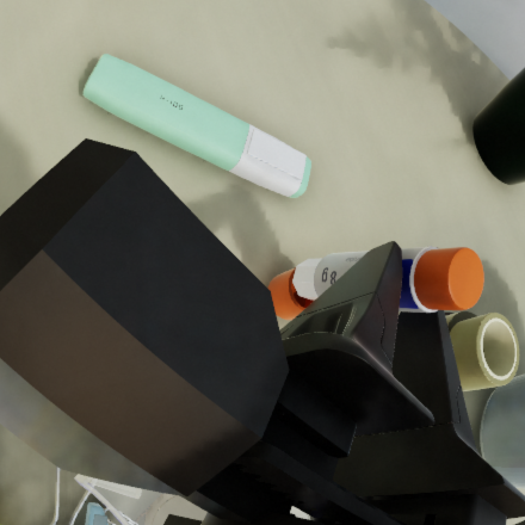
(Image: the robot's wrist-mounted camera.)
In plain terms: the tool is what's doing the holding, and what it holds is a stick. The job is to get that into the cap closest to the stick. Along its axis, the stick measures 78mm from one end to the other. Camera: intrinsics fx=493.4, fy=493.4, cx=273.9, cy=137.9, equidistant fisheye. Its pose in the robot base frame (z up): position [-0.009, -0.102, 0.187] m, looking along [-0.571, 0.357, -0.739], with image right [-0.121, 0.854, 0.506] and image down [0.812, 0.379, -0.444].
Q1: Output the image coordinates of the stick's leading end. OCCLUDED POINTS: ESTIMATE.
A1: (309, 279)
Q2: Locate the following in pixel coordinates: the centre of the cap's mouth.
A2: (309, 288)
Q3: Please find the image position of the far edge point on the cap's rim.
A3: (326, 282)
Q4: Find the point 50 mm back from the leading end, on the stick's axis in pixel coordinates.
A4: (398, 280)
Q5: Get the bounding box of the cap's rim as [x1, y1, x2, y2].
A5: [291, 267, 327, 310]
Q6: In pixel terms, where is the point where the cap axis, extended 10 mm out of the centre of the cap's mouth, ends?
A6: (323, 283)
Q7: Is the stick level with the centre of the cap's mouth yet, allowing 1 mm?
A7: No
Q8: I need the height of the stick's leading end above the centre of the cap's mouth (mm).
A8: 6.4 mm
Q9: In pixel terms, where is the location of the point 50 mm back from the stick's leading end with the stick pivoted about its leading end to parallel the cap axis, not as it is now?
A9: (394, 243)
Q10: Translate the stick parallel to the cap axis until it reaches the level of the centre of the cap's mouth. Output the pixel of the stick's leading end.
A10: (301, 282)
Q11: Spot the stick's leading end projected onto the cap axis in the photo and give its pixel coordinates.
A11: (318, 285)
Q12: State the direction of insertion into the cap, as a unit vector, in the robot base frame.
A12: [0.00, 0.00, -1.00]
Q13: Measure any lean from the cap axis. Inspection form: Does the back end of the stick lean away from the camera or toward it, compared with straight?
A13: The back end leans 4° toward the camera.
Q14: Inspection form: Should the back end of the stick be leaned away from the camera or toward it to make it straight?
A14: The back end should be leaned 4° away from the camera.
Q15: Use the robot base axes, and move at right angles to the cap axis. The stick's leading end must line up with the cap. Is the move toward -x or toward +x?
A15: +x
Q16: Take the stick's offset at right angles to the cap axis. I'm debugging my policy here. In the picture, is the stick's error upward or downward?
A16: Upward
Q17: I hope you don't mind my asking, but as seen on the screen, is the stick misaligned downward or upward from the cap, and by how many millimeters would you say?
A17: Upward, 3.7 mm
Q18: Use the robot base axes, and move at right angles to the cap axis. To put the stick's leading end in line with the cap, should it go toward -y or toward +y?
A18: +y
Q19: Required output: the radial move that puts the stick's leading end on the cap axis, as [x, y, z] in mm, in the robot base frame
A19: [1.5, 4.6, 0.0]
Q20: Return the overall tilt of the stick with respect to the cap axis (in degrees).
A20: 14 degrees
